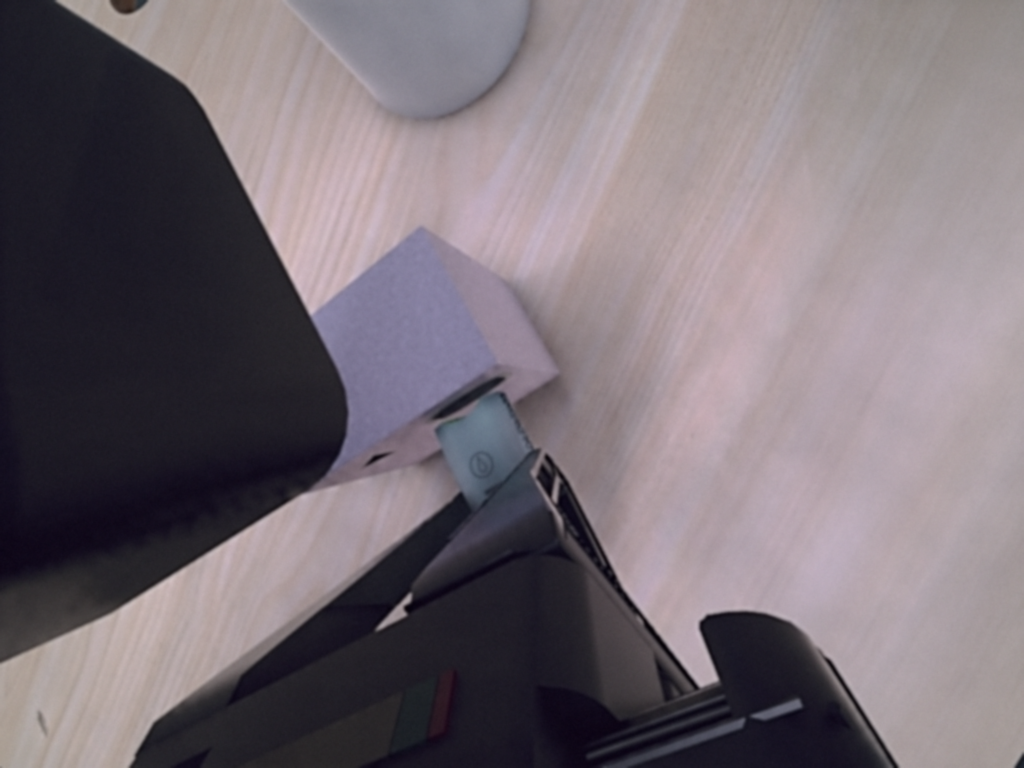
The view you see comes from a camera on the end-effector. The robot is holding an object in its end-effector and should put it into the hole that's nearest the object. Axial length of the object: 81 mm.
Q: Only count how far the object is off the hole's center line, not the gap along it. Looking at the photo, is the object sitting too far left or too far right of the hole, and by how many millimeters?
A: Too far left, 1.6 mm

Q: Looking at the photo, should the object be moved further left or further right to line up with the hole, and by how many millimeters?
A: Further right, 1.6 mm

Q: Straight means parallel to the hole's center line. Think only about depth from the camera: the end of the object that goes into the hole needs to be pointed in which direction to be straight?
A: Toward the camera

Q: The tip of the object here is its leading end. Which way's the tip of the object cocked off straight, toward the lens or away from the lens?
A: Away

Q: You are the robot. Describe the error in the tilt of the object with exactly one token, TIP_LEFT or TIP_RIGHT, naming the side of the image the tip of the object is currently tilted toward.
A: TIP_RIGHT

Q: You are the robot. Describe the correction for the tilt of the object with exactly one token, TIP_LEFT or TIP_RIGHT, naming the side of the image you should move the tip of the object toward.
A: TIP_LEFT
